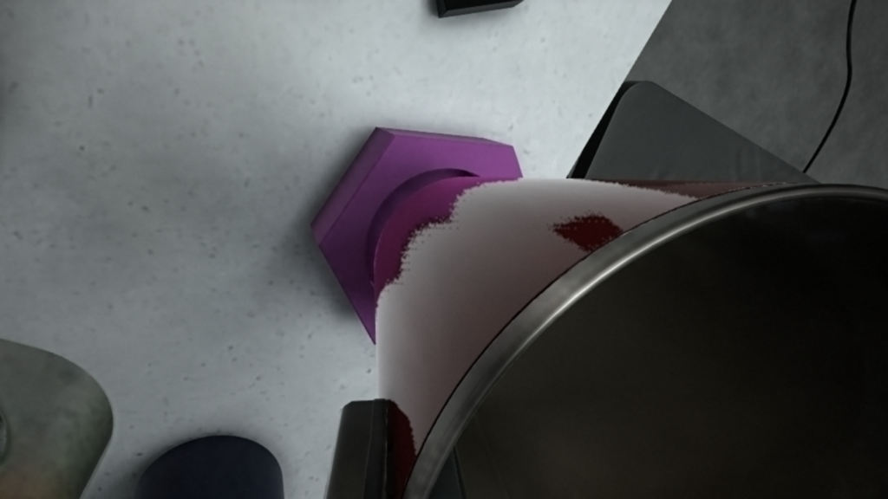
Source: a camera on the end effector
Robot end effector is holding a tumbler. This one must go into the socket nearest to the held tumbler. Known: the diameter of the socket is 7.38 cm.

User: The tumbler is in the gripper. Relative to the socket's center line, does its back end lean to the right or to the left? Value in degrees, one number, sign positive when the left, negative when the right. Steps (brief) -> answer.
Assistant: Leading end at [462, 265]
50 mm back along its center line: [504, 307]
If it were straight, that would be at [526, 322]
The difference has a component of 21.6 px to the left
At about 3.04 px/mm, that's 21.6 / 3.04 = 7.1 mm
Its back end leans asin(7.1 / 50) = 8° that way, so its leading end points to the right
=> 8

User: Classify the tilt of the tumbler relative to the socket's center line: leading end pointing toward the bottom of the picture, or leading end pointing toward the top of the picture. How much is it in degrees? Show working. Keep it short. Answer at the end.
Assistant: Leading end at [462, 265]
50 mm back along its center line: [504, 307]
If it were straight, that would be at [526, 322]
The difference has a component of 18.1 px toward the top of the picture
At about 3.02 px/mm, that's 18.1 / 3.02 = 6.0 mm
Its back end leans asin(6.0 / 50) = 7° that way, so its leading end points toward the bottom of the picture
=> 7 deg down

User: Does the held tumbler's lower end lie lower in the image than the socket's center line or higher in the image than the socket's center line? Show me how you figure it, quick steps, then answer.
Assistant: Leading end at [462, 265], socket at [443, 247]
Gap along the axis ≈ 37.8 mm
Pushed straight in, it lands at [430, 237]
Its miss has a component of 11.8 px toward the top of the picture
Scale that way ≈ 2.05 px/mm
Offset = 11.8 / 2.05 = 5.8 mm
=> Higher
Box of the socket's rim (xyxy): [364, 168, 513, 319]
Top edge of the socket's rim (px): [442, 168]
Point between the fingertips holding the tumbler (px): [396, 461]
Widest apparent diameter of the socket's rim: 158 px
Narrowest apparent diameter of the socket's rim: 140 px
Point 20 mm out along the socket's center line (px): [459, 261]
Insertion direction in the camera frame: [-0.35, -0.32, 0.88]
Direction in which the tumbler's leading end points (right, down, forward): [-0.21, -0.21, 0.95]
